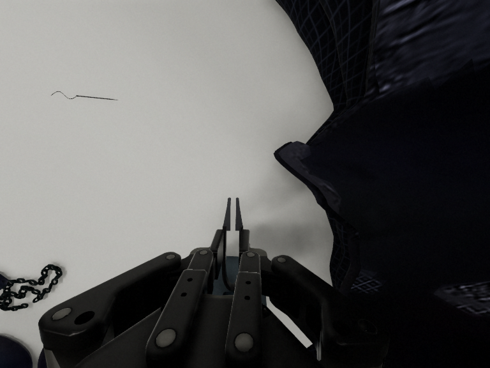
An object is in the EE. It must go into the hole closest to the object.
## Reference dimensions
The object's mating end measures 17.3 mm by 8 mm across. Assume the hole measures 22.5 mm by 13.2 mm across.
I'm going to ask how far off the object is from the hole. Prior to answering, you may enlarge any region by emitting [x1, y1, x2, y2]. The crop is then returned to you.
[160, 200, 300, 340]
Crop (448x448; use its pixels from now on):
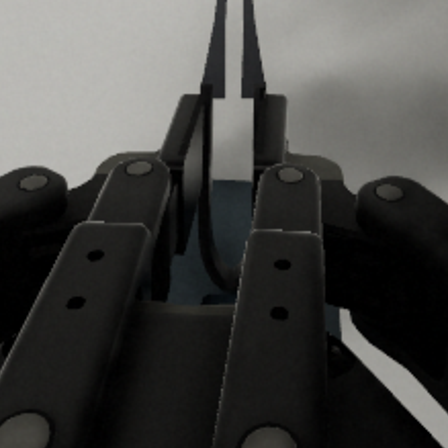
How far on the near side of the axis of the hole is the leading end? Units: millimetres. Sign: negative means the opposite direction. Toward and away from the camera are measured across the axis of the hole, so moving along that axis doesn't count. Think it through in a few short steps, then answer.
Leading end at (230, 284), hole at (242, 317)
Gap along the axis ≈ 2.6 mm
Pushed straight in, it lands at (230, 293)
Its miss has a component of 24.1 px to the far side
Scale that way ≈ 3.21 px/mm
Offset = 24.1 / 3.21 = 7.5 mm
Answer: -7.5
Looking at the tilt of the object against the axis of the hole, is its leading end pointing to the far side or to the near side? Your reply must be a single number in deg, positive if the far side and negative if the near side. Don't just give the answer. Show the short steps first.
If it were straight, the object would be seen about 46° from end-on
It's seen about 60° from end-on
Its back end leans 60 - 46 = 14° to the far side, so its leading end points to the near side
Answer: -14
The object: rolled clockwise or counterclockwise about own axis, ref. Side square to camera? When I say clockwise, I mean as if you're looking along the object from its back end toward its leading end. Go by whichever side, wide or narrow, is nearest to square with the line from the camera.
clockwise
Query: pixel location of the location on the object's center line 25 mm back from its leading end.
(231, 190)
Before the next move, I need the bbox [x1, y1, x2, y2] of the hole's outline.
[194, 293, 287, 343]
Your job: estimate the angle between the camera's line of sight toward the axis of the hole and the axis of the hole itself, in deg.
44
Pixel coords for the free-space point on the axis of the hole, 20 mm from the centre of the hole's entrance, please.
(244, 250)
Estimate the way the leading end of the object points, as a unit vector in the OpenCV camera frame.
[-0.02, 1.00, 0.01]
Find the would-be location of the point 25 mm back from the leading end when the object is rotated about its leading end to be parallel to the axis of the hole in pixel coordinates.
(231, 203)
